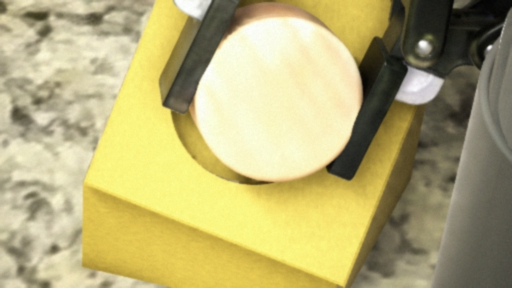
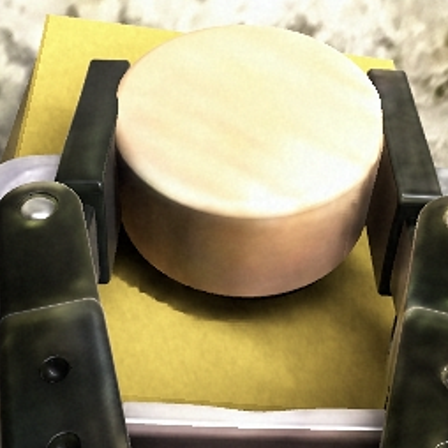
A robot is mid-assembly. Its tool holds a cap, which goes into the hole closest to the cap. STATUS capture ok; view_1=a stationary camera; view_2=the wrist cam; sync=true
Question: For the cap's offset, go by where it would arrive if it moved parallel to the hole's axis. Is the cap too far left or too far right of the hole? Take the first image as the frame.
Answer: right
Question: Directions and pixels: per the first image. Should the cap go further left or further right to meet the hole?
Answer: left
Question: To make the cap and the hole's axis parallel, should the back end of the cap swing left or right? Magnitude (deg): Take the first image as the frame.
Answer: 4° left
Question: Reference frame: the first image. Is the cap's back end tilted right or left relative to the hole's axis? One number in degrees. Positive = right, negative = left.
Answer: 4
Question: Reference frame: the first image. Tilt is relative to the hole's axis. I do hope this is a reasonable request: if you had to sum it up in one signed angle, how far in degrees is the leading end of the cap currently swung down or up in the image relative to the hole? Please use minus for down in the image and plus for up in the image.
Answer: +12°
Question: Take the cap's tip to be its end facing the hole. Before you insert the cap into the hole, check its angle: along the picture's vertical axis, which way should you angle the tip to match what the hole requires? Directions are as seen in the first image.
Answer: Down
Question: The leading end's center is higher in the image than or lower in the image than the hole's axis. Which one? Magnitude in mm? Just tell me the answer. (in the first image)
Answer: 5.2 mm higher
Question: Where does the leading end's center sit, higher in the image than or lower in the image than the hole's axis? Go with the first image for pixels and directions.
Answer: Higher
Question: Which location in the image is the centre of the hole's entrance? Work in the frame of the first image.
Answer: [254, 100]
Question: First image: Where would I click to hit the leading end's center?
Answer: [266, 82]
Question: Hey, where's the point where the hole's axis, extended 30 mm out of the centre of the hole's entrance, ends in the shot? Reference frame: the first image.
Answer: [264, 103]
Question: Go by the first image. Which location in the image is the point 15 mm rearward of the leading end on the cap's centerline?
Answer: [275, 94]
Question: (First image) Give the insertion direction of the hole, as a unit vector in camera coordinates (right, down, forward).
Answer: [-0.09, -0.05, 0.99]
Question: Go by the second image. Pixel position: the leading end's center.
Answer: [242, 193]
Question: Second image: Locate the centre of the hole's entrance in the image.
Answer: [240, 186]
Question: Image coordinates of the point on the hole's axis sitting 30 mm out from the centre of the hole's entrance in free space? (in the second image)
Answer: [272, 93]
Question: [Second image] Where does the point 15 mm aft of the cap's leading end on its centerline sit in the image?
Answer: [246, 137]
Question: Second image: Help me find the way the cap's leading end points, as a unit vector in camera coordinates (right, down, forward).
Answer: [-0.03, 0.72, 0.69]
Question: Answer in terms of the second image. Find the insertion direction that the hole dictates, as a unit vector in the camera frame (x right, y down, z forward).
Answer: [-0.17, 0.59, 0.79]
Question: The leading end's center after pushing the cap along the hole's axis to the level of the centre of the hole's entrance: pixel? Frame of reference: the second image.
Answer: [236, 211]
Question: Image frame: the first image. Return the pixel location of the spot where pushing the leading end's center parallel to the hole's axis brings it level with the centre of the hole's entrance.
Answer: [264, 82]
